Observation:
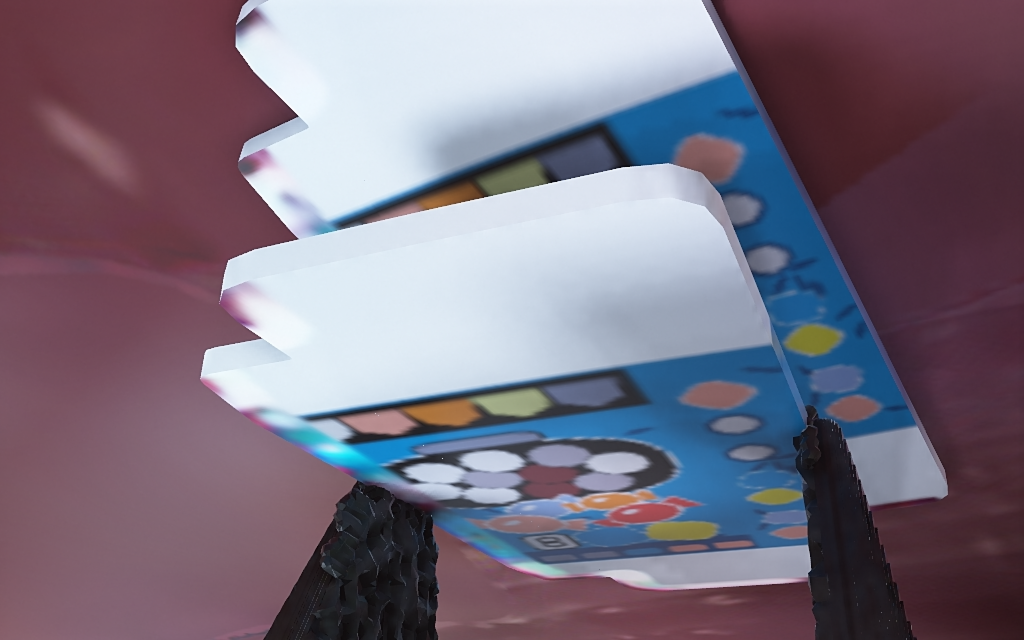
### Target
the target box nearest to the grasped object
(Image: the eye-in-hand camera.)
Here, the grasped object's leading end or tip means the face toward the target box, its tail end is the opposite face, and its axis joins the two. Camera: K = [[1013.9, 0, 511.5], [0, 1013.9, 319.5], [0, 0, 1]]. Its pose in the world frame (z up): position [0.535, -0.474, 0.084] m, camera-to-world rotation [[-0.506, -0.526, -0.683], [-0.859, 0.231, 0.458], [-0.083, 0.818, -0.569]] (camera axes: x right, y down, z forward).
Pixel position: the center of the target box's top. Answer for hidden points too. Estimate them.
(633, 335)
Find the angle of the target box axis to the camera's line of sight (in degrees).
56°
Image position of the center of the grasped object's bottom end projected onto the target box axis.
(631, 441)
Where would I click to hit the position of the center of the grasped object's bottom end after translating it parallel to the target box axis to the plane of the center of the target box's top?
(602, 366)
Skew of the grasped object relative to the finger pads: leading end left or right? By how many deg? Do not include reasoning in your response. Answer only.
0°
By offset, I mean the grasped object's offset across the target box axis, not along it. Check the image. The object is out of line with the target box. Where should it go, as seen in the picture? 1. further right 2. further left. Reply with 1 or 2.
1
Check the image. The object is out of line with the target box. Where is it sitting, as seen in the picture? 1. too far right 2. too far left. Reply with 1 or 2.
2
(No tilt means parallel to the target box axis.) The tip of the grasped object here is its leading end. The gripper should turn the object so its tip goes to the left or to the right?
So the tip goes to the right.
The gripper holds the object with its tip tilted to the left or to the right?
The tip is tilted to the left.
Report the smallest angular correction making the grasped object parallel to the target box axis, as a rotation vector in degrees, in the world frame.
[1, 9, 0]
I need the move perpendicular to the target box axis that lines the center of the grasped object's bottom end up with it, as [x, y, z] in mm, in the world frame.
[5.5, -7.5, 0.0]
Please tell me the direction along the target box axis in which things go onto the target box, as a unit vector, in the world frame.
[0.00, 0.00, -1.00]
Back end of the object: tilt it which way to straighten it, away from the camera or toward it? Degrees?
Toward the camera, 9°
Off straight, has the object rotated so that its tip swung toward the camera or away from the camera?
Toward the camera
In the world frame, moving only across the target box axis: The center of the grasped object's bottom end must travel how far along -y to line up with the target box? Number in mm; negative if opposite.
7.5
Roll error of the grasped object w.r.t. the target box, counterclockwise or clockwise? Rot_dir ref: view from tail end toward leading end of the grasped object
clockwise
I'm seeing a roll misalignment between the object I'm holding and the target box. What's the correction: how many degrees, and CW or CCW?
9° CCW
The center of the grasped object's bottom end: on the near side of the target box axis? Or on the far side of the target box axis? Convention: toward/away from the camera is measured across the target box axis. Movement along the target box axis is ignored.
far side
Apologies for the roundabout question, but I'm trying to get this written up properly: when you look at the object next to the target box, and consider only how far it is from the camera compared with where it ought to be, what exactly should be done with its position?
Move it closer to the camera
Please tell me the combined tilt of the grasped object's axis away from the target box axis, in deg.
9°
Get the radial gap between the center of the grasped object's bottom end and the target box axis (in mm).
9.3 mm
